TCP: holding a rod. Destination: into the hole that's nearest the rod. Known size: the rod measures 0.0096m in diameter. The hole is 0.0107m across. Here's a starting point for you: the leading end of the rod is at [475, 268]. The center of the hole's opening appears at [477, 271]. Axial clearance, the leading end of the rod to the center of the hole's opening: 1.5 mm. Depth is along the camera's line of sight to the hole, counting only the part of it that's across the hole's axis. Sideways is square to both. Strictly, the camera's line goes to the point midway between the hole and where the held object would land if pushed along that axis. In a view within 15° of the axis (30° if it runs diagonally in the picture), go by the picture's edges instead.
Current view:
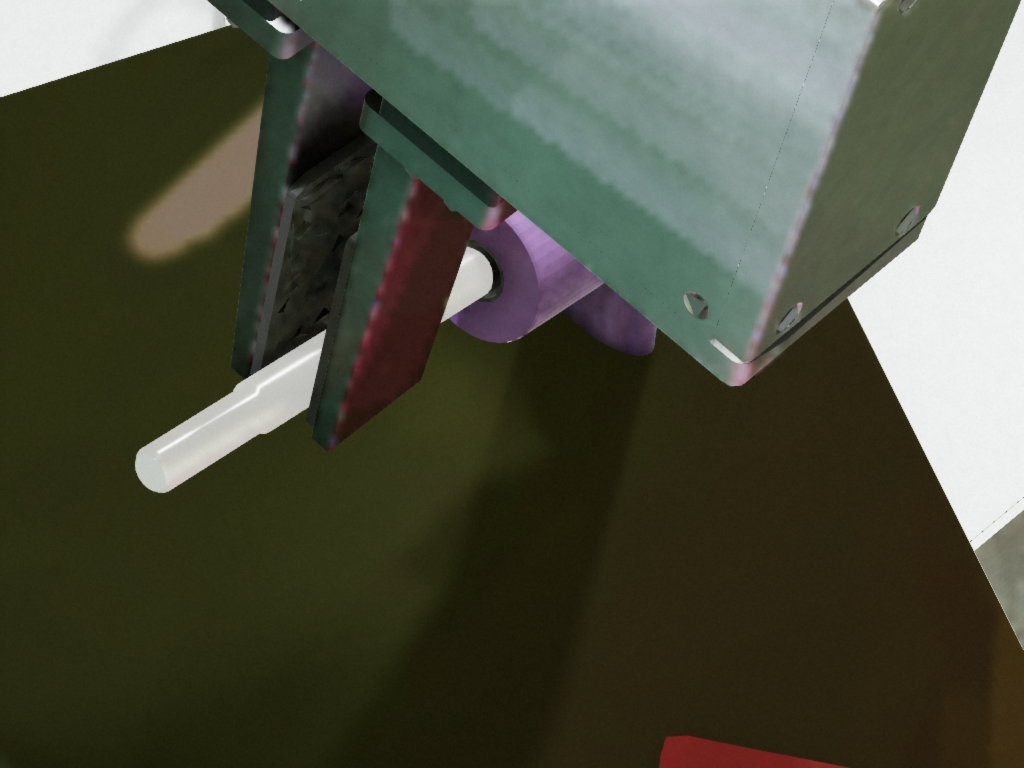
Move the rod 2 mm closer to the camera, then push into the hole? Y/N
No. That move goes the wrong way. Shift the rod 2 mm farther from the camera. Then guide it straight in.
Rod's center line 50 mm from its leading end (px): [288, 386]
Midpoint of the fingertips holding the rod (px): [326, 369]
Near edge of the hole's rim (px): [494, 260]
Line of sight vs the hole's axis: 48 deg
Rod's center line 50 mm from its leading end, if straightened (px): [289, 386]
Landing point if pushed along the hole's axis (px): [481, 265]
